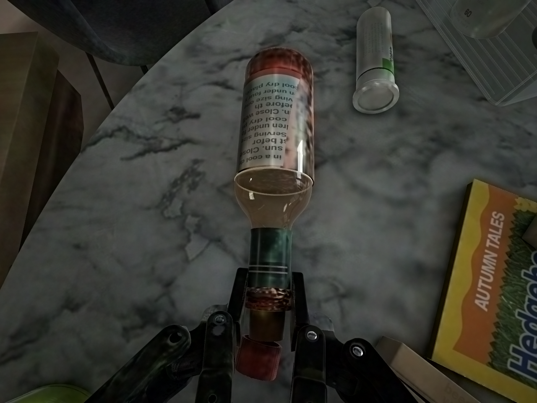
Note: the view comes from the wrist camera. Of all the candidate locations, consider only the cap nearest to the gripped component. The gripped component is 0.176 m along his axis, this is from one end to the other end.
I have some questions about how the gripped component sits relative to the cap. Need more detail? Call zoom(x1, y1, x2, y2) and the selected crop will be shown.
zoom(180, 190, 350, 360)
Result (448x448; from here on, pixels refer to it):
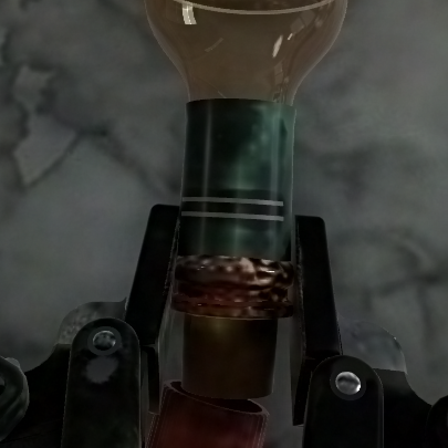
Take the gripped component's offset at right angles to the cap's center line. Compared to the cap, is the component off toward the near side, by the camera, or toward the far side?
Toward the near side, 5 mm.
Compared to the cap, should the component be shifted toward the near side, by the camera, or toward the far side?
Toward the far side, 5 mm.
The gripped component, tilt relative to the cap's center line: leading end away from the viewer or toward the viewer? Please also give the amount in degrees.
Away, 3°
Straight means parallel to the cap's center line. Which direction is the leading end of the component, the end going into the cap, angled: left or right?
right
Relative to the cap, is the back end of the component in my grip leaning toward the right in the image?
No
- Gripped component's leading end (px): (226, 389)
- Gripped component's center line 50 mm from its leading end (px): (239, 146)
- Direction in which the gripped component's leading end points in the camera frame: [-0.05, 0.96, -0.28]
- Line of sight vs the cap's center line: 81°
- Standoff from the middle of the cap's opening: 3 mm
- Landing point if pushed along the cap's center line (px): (223, 403)
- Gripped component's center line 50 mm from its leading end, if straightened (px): (283, 154)
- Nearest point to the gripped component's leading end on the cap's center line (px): (219, 383)
